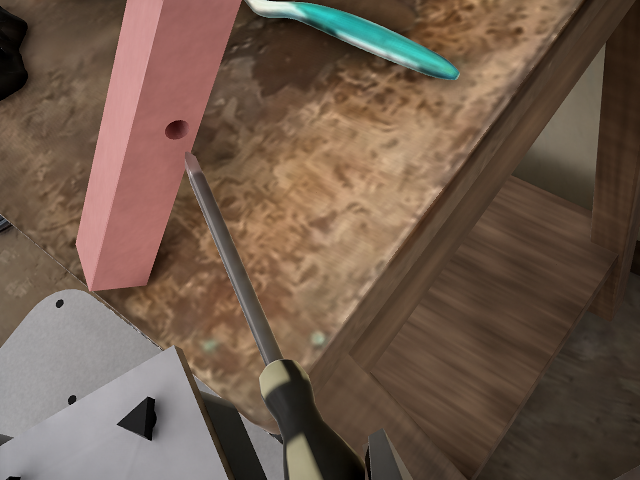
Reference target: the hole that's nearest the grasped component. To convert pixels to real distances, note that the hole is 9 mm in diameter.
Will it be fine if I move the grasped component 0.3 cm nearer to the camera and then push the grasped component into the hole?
Not yet. Swing the grasped component's tail end 5 deg further from the camera, pivoting on its leading end. Then make that move, and guide it straight in.
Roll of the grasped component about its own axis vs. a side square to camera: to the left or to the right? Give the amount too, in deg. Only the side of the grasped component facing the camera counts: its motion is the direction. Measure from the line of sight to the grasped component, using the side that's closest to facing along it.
17 deg right
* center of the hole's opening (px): [177, 129]
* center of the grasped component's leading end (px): [186, 152]
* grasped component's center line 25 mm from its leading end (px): [206, 200]
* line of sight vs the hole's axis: 45 deg
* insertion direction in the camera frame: [-0.41, -0.75, 0.53]
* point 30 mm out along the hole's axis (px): [204, 190]
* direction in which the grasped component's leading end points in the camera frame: [-0.38, -0.71, 0.60]
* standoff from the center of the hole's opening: 0.8 cm
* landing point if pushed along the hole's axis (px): [179, 136]
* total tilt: 5 deg
